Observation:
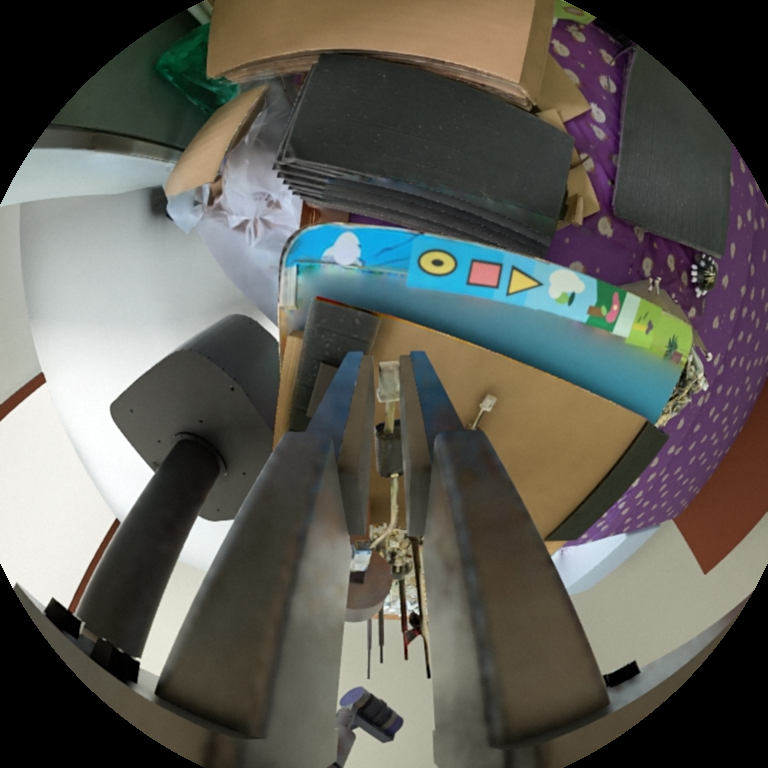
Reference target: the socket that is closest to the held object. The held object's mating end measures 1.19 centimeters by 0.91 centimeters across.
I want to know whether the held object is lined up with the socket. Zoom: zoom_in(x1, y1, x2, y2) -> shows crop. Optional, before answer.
zoom_in(300, 530, 400, 630)
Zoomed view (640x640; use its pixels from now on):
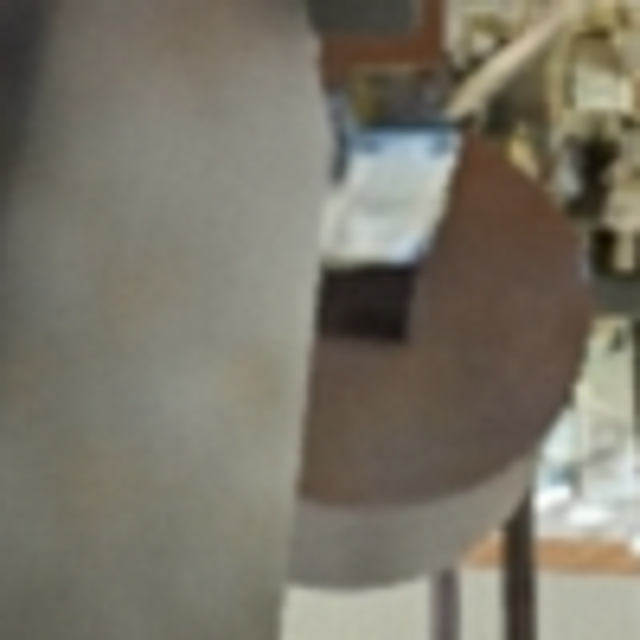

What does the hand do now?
Twist the held object 16° clockwise, as seen from its tail end. Shift the held object 3 mm away from the viewer. Then guide it straight in.
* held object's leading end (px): (363, 226)
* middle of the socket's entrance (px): (355, 295)
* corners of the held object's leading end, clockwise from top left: (299, 194), (411, 182), (428, 258), (314, 271)
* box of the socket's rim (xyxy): [286, 244, 422, 347]
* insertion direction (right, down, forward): [-0.14, 0.86, 0.49]
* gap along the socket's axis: 27 mm
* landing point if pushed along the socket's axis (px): (346, 320)
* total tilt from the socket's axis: 1°
